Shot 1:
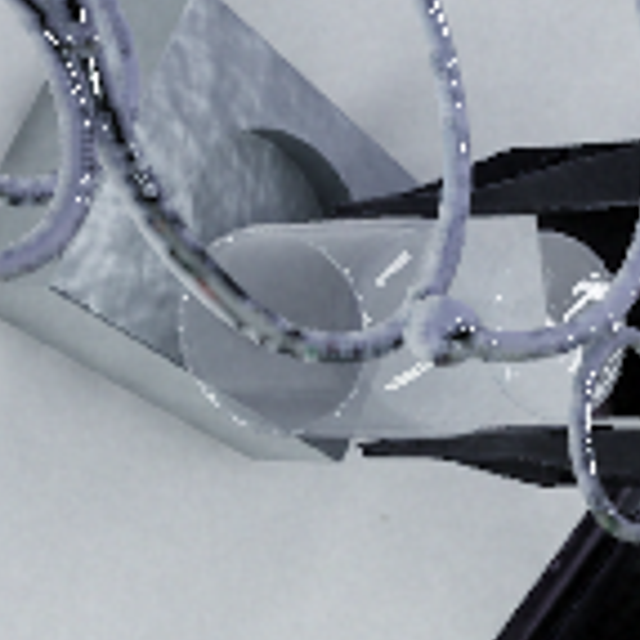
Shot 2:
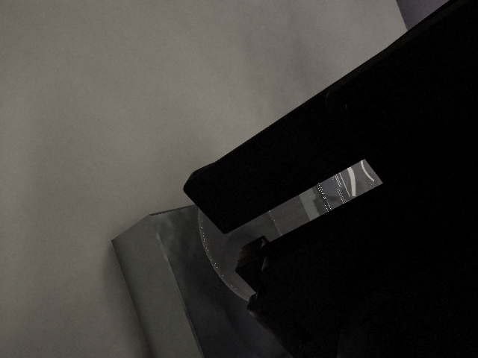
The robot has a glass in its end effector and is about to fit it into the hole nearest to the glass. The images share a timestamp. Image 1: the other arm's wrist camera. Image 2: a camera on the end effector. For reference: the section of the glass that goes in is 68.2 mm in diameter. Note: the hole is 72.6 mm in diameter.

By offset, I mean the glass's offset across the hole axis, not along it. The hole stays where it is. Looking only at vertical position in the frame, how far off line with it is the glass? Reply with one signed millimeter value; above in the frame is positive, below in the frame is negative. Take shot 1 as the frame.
-29 mm
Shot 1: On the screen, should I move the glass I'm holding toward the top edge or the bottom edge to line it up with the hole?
top
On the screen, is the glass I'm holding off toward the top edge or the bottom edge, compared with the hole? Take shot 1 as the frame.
bottom
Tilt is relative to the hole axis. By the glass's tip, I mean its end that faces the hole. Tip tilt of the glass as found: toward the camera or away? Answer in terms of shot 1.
As found, the tip is tilted 7° away from the camera.
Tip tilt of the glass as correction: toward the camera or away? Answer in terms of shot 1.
As correction, the tip should be tilted 7° toward the camera.
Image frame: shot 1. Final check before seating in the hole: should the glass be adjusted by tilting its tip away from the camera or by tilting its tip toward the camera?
It should be adjusted by tilting its tip 7° toward the camera.
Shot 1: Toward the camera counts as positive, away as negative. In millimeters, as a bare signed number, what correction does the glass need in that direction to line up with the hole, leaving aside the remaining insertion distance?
-7
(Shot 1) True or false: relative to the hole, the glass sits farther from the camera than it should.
False
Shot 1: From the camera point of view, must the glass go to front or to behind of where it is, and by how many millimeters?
To behind, 7 mm
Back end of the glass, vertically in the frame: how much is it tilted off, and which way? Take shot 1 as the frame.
3°, up
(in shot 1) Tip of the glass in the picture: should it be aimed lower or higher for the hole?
higher
